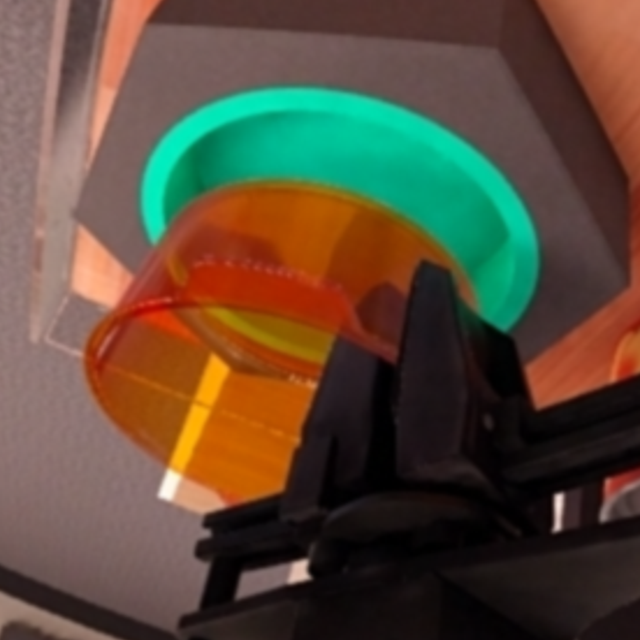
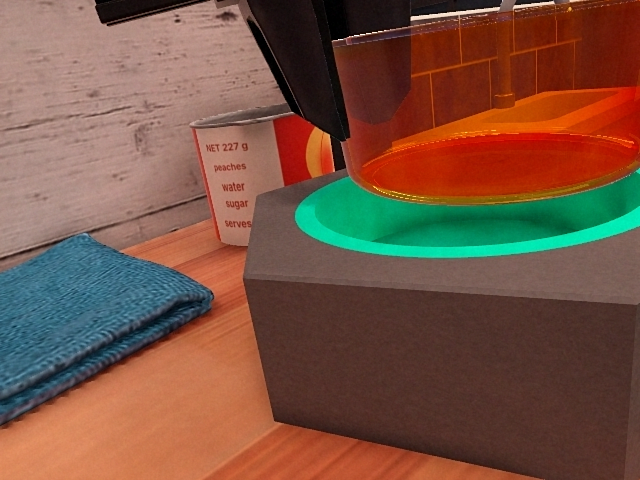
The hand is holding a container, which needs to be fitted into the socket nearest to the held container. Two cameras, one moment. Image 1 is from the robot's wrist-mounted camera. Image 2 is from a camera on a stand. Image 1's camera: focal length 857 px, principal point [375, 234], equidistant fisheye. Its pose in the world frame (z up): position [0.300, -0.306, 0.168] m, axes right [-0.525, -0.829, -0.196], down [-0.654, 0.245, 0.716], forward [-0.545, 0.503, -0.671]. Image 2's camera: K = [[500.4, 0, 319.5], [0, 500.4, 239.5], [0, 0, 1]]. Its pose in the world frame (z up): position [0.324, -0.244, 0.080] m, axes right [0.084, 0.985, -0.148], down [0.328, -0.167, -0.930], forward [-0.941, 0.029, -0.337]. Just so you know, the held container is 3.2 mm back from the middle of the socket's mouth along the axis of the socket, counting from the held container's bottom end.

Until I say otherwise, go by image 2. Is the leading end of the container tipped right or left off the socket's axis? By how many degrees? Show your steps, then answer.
Leading end at [486, 166]
30 mm back along its center line: [483, 55]
If it were straight, that would be at [482, 55]
The difference has a component of 1.1 px right
At about 4.02 px/mm, that's 1.1 / 4.02 = 0.3 mm
Its back end leans asin(0.3 / 30) = 1° that way, so its leading end points left
Final answer: Left, 1°
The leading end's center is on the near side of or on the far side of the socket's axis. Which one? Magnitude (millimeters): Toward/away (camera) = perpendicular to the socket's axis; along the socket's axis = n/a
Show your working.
Image 2: leading end at [486, 166], socket at [466, 189]
Image 1: leading end at [318, 293], socket at [332, 252]
Let g be the gap along the axis, d the offset away from image 2's camera, and s the offset to the right in image 2
s ≈ 5.4 mm
In image 2 it looks 6.0 mm out along the axis: 0.96 g + 0.27 d - 0.01 s = 6.0
In image 1 it looks -0.2 mm across the axis (right is positive): 0.43 d - 0.9 s = -0.2
Solving: g = 3.3 mm, d = 10.8 mm
Final answer: Far side, 10.8 mm
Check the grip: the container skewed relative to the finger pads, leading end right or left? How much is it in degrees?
Left, 6°
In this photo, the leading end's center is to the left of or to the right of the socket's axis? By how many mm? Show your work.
Leading end at [486, 166], socket at [466, 189]
Gap along the axis ≈ 3.2 mm
Pushed straight in, it lands at [486, 177]
Its miss has a component of 20.5 px right
Scale that way ≈ 3.76 px/mm
Offset = 20.5 / 3.76 = 5.5 mm
Final answer: Right, 5.5 mm
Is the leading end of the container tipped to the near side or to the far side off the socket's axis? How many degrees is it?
Far side, 1°
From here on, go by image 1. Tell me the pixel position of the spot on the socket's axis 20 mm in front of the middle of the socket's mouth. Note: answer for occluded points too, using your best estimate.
[311, 320]
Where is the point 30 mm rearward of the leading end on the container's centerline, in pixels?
[284, 396]
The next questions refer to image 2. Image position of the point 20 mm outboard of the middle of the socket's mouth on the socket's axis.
[463, 114]
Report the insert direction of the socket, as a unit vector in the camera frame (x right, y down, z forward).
[0.15, 0.93, 0.34]
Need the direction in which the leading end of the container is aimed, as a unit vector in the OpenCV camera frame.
[0.14, 0.93, 0.35]
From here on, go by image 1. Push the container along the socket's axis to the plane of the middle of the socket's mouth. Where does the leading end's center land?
[321, 283]
